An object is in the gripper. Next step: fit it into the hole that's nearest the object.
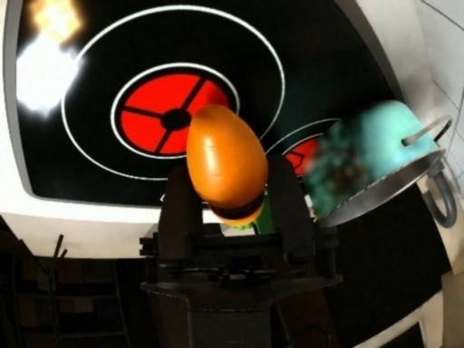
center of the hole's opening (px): x=234, y=192
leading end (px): x=236, y=187
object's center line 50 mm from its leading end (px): x=219, y=140
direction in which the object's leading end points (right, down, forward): [0.14, 0.42, 0.90]
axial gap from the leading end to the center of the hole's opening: 9.9 mm

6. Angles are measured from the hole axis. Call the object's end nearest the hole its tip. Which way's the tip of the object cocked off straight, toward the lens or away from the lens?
Away

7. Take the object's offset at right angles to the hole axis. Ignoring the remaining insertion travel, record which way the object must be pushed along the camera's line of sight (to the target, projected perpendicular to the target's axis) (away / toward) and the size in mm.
Away, 2.3 mm
